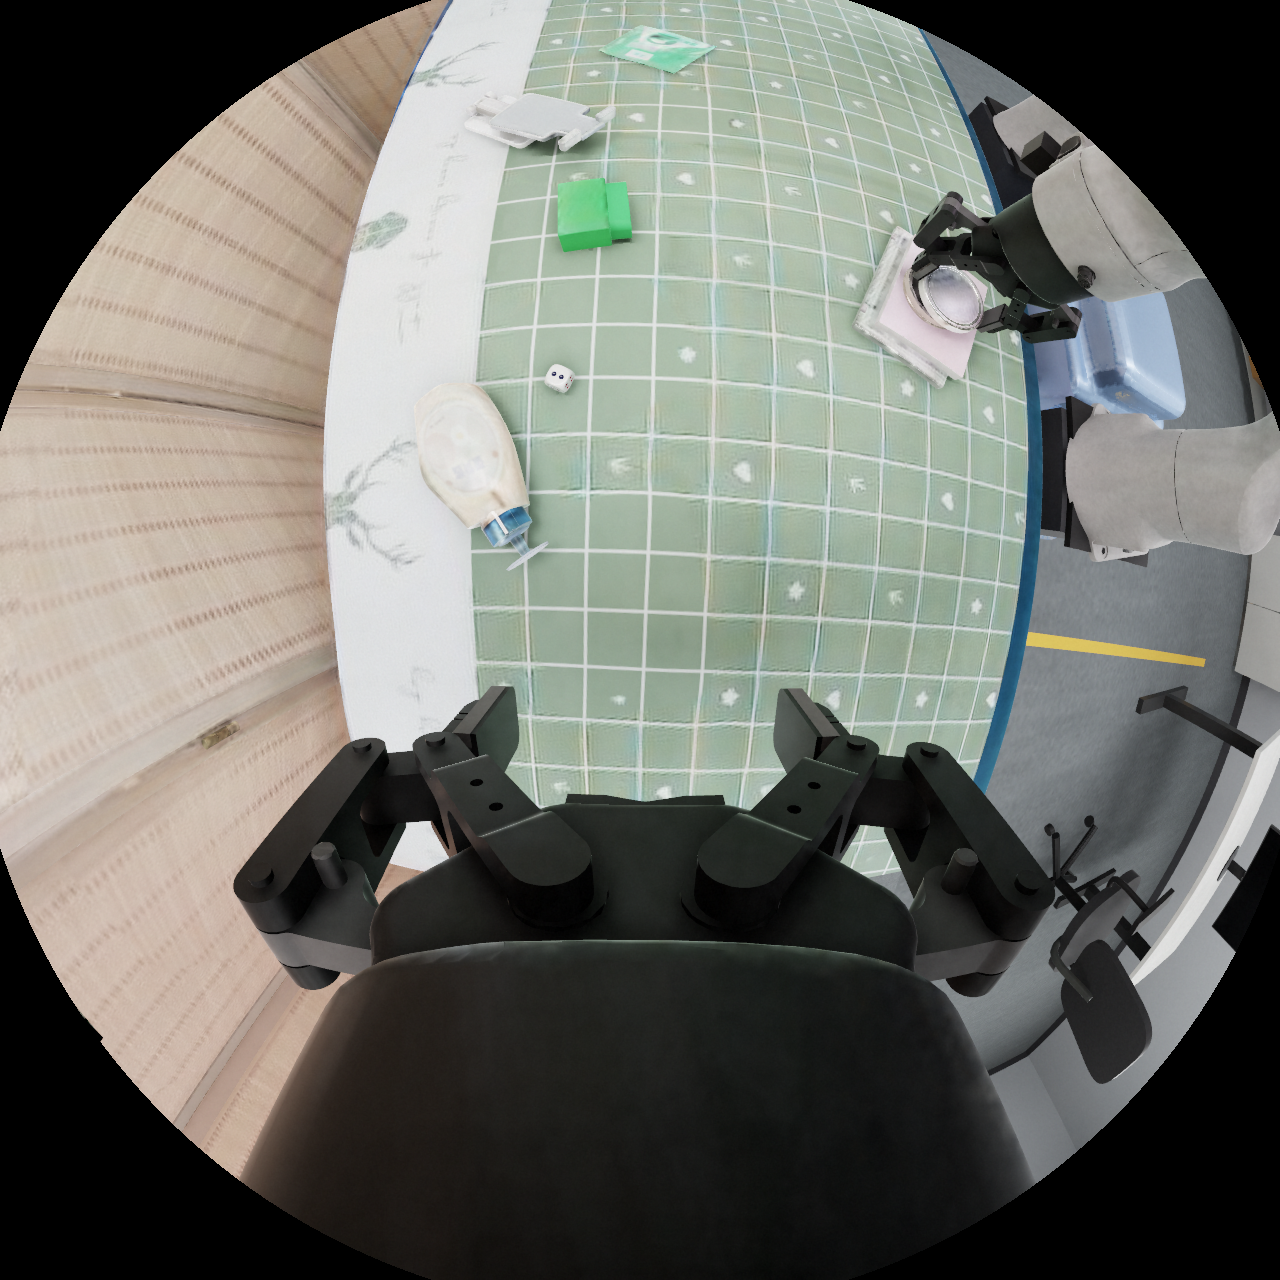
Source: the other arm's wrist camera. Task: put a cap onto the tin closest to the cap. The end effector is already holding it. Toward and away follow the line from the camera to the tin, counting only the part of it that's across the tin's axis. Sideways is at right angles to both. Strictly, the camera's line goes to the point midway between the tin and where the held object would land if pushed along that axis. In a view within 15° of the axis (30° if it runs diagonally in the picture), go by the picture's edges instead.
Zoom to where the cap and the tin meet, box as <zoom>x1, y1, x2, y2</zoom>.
<zoom>880, 230, 1020, 370</zoom>
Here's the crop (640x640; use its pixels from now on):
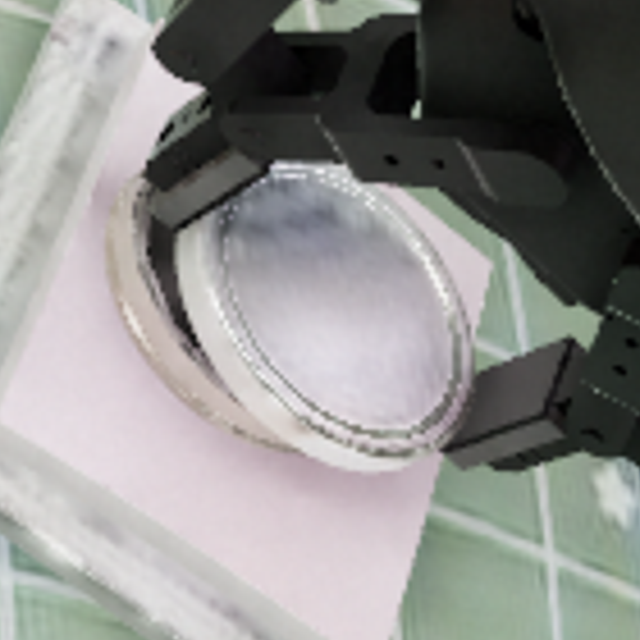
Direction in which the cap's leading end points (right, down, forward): [0.04, -0.33, 0.94]
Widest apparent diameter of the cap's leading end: 351 px
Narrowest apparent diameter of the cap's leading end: 224 px
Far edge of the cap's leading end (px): [410, 256]
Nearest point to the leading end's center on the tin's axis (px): [281, 281]
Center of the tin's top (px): [269, 289]
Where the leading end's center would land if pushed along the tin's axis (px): [307, 321]
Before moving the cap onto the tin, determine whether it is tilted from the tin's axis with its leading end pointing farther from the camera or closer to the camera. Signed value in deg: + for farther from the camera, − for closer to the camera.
4
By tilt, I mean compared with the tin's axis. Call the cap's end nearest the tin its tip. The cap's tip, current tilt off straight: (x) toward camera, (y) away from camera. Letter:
y
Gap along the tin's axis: 0.0043 m
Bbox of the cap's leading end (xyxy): [175, 162, 452, 472]
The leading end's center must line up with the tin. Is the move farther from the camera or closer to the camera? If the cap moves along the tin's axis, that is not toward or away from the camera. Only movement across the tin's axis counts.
Closer
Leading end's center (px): [319, 313]
